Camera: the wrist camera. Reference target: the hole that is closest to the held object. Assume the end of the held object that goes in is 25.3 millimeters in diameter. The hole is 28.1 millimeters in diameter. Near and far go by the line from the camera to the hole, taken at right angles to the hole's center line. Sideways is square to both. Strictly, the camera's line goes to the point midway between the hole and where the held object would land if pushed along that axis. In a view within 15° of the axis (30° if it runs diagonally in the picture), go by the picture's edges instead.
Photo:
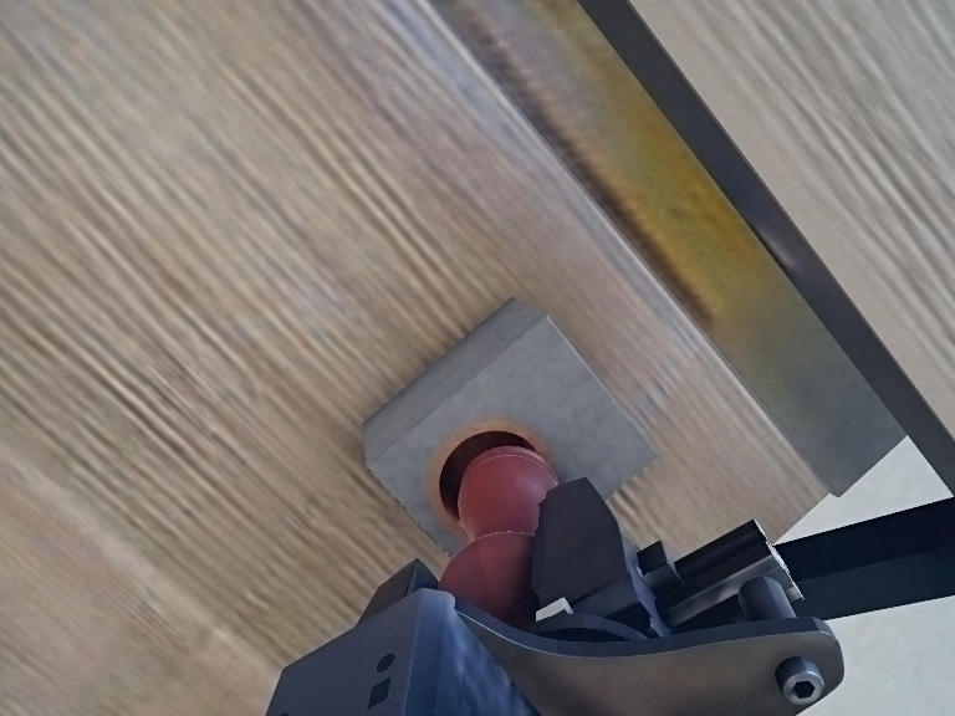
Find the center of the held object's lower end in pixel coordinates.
(509, 488)

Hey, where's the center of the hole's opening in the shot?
(493, 483)

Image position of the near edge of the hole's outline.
(467, 438)

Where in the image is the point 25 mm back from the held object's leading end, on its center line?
(510, 542)

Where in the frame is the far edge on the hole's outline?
(518, 527)

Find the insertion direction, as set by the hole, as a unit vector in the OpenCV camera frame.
[-0.16, -0.18, 0.97]

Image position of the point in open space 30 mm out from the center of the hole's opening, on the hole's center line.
(517, 527)

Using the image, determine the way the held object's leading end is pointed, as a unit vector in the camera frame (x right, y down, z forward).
[0.03, -0.33, 0.94]

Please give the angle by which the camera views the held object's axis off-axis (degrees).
28

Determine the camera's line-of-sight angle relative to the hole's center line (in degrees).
22

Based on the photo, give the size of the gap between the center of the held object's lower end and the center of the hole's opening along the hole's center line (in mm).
4.4

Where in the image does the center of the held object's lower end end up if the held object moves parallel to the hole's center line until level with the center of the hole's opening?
(506, 483)

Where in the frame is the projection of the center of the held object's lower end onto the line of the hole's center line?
(496, 489)

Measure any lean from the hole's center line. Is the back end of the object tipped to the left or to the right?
left

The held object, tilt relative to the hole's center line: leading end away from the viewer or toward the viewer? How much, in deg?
3° toward

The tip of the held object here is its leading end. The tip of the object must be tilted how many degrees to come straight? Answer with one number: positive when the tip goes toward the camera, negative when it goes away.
-3°

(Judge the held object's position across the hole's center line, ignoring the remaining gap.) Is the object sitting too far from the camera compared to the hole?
Yes

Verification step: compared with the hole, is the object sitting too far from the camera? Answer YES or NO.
YES
